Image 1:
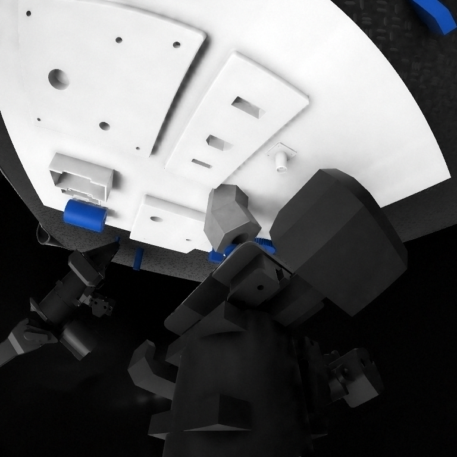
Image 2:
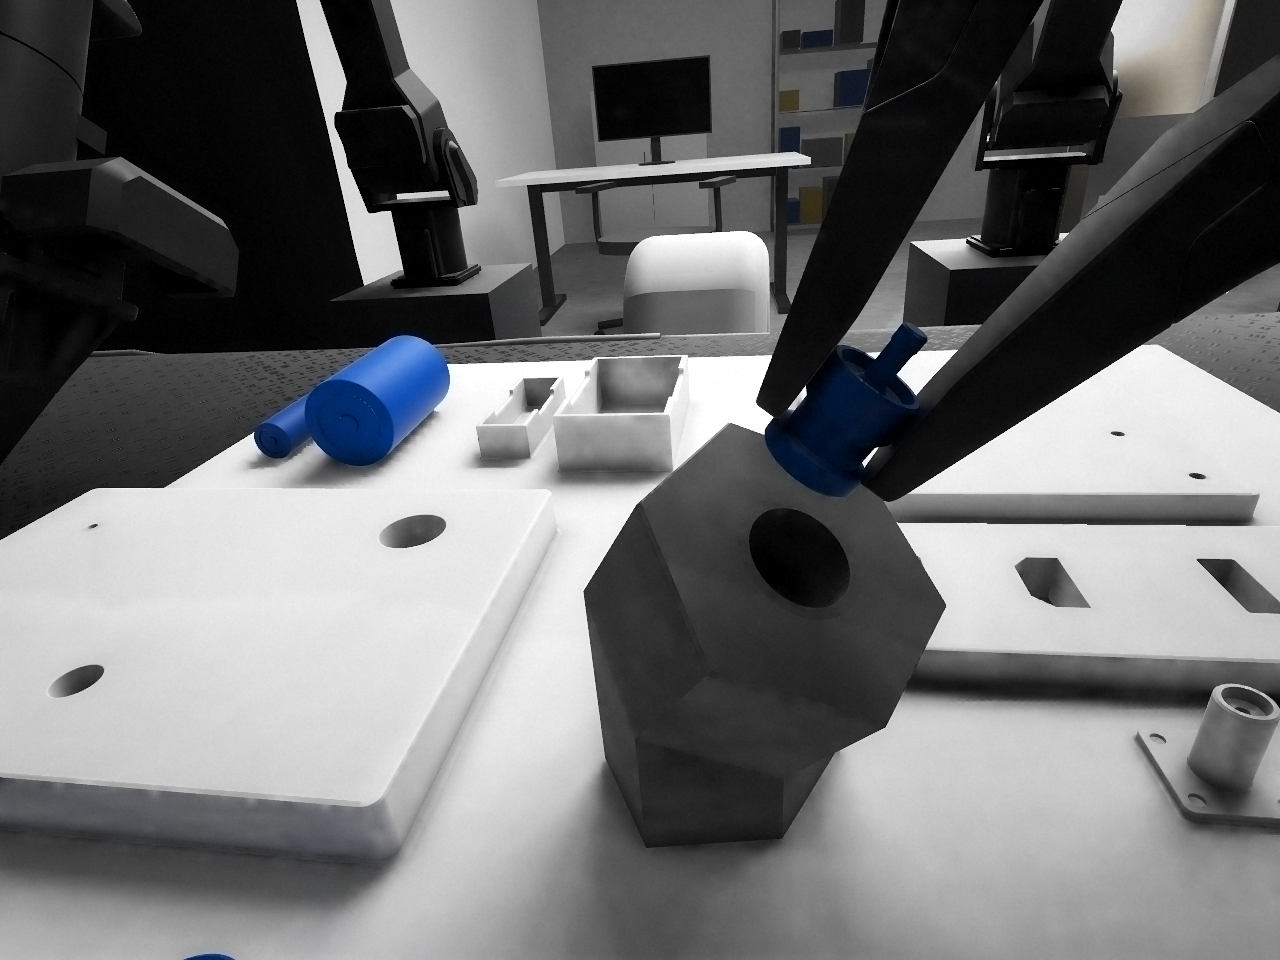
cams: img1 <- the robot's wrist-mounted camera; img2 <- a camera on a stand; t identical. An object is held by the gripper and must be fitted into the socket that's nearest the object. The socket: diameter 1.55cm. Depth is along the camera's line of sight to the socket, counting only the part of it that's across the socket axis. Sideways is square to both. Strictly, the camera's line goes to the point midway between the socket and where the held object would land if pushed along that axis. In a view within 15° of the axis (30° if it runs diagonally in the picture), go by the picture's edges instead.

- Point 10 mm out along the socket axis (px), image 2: (840, 517)
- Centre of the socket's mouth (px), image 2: (800, 555)

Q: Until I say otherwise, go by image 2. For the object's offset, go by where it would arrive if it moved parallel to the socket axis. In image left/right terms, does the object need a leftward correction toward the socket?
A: No
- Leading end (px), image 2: (807, 461)
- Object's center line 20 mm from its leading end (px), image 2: (903, 345)
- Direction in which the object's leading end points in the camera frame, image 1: [-0.27, -0.63, 0.73]
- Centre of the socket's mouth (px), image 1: (239, 239)
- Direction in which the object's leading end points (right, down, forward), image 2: [-0.47, 0.70, 0.54]

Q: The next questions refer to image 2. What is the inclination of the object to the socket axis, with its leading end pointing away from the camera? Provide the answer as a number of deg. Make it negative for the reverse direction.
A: -17
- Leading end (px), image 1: (232, 250)

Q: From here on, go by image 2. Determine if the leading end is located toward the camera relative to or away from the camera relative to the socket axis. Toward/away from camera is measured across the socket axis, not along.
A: Away

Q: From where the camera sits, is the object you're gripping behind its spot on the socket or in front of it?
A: Behind
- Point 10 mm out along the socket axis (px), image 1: (244, 248)
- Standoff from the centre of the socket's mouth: 7.1 mm
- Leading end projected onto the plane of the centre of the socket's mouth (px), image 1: (228, 243)
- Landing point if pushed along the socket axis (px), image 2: (782, 489)

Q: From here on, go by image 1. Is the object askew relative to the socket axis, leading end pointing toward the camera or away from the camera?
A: Away

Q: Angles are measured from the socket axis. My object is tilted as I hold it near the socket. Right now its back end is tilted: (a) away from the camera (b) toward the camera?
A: b
